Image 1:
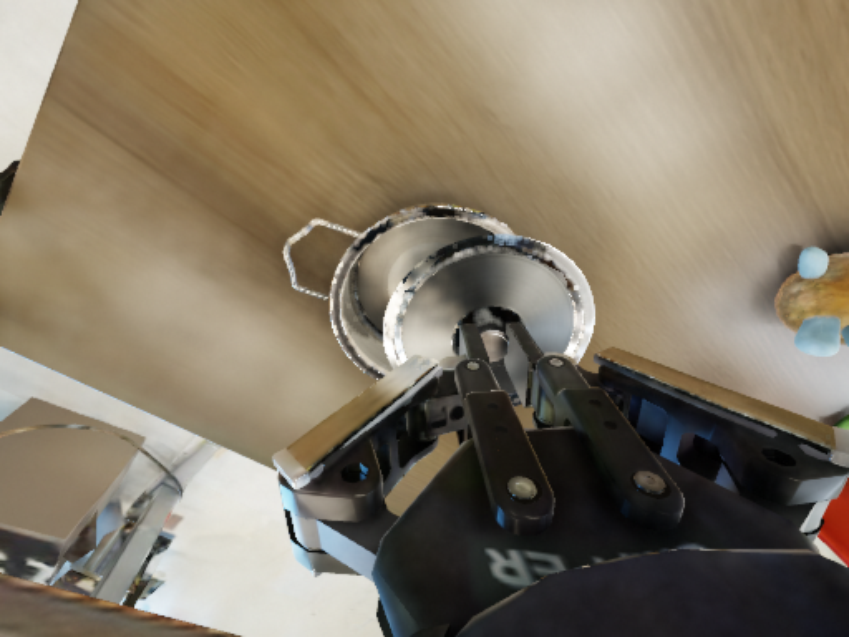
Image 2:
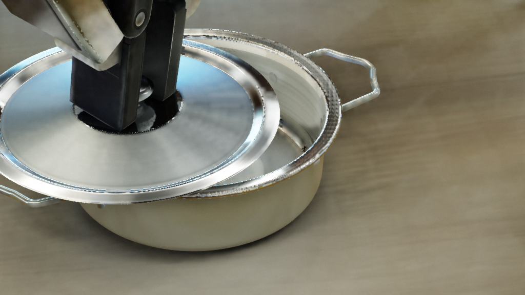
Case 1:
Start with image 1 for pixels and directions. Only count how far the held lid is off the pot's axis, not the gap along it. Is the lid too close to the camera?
No.

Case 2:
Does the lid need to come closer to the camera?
Yes.

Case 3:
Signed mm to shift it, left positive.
20 mm

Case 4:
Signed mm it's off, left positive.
-20 mm
